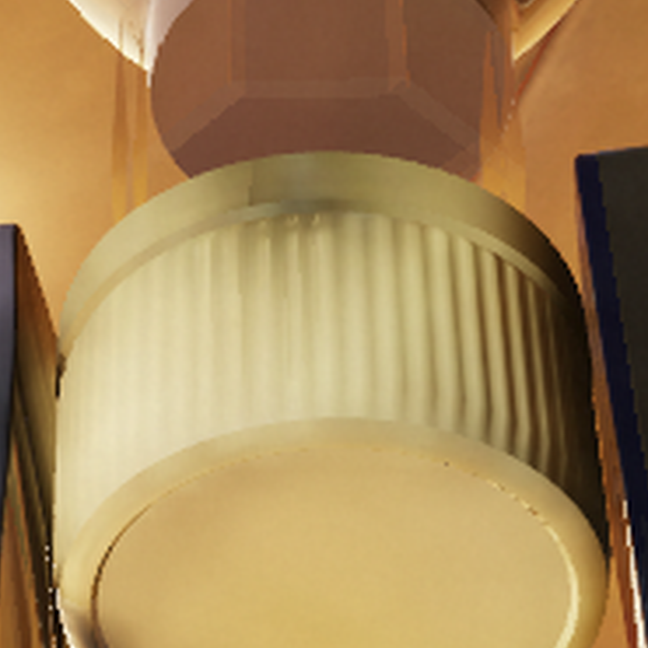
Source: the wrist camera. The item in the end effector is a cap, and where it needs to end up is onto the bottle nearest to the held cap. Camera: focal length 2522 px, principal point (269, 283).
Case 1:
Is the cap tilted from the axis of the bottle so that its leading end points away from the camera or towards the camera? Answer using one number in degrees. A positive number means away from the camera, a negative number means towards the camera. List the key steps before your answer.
Leading end at (322, 352)
20 mm back along its center line: (329, 604)
If it were straight, that would be at (328, 602)
The difference has a component of 2.1 px away from the camera
At about 11.18 px/mm, that's 2.1 / 11.18 = 0.2 mm
Its back end leans asin(0.2 / 20) = 1° that way, so its leading end points towards the camera
Answer: -1
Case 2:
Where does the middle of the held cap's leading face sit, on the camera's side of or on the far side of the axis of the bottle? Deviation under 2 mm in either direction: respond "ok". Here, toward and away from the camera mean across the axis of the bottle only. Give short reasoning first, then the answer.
Leading end at (322, 352), bottle at (320, 237)
Gap along the axis ≈ 7.5 mm
Pushed straight on, it lands at (320, 269)
Its miss has a component of 32.4 px away from the camera
Scale that way ≈ 11.37 px/mm
Offset = 32.4 / 11.37 = 2.8 mm
Answer: Far side
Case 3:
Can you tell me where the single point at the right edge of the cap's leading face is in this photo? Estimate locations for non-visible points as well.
(589, 345)
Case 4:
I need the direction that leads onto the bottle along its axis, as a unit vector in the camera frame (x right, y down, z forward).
[0.00, -0.69, 0.72]
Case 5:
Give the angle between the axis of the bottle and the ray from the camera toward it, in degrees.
43
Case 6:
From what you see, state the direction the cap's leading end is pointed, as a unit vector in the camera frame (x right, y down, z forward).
[0.00, -0.70, 0.72]
